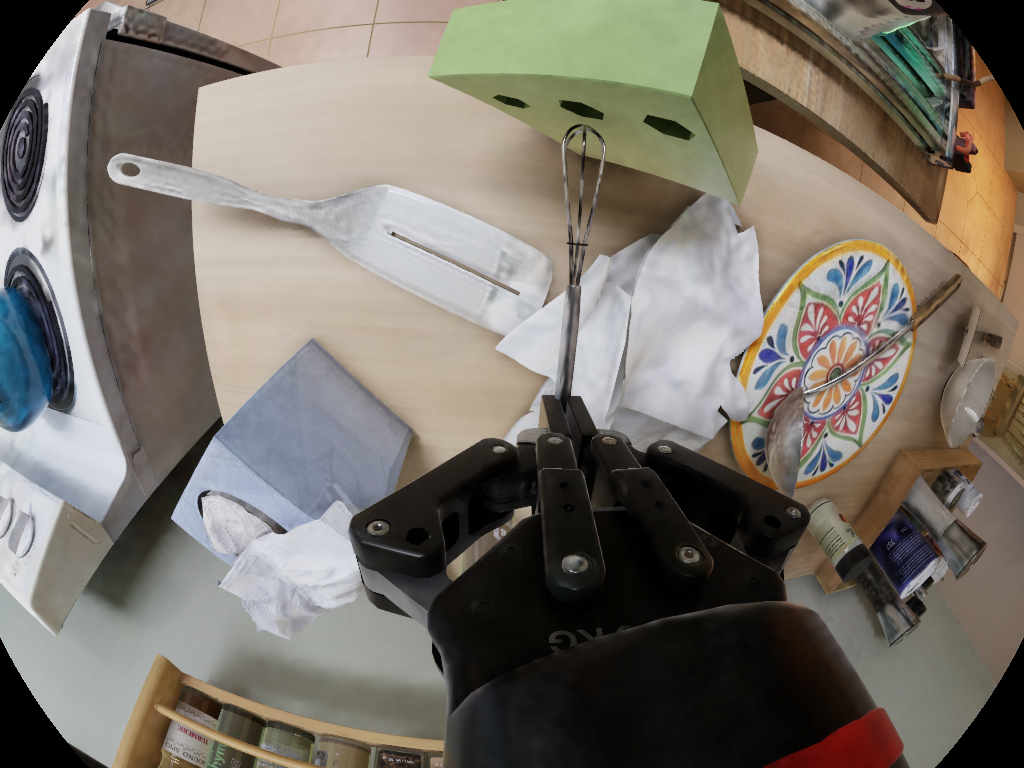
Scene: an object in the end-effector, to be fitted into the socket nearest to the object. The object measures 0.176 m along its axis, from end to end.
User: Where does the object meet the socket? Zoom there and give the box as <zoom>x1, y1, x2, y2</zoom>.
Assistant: <zoom>440, 40, 680, 280</zoom>
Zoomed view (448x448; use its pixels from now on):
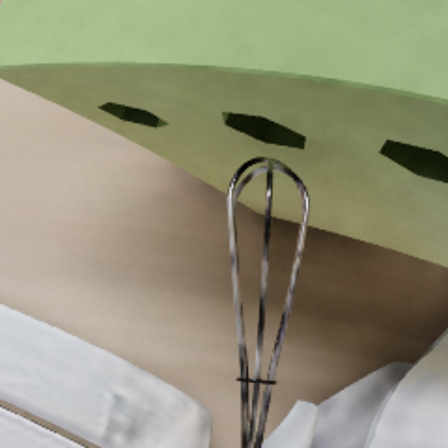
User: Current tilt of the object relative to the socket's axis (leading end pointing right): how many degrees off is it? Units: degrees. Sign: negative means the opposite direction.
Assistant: -14
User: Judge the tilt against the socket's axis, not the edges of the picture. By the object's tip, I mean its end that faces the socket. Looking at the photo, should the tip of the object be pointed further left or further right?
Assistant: It should be pointed further right.
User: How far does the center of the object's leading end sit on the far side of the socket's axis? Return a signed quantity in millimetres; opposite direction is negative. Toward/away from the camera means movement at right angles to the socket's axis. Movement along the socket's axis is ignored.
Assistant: 2
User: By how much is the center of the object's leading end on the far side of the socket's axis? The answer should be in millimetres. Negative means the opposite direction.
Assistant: 2
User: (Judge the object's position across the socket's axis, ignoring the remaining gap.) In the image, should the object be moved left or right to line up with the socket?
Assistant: Left
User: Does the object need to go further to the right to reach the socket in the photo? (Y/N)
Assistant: N
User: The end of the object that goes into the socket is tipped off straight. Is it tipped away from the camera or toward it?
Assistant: away
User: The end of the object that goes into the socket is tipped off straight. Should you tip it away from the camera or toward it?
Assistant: toward
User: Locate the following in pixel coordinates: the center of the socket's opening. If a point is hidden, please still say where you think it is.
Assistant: (264, 130)
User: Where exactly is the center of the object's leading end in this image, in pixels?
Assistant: (271, 157)
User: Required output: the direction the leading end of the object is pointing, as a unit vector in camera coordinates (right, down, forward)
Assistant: [0.06, -0.93, -0.36]
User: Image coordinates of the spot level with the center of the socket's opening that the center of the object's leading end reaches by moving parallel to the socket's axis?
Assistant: (278, 137)
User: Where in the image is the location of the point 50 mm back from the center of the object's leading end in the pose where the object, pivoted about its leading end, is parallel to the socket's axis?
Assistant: (196, 377)
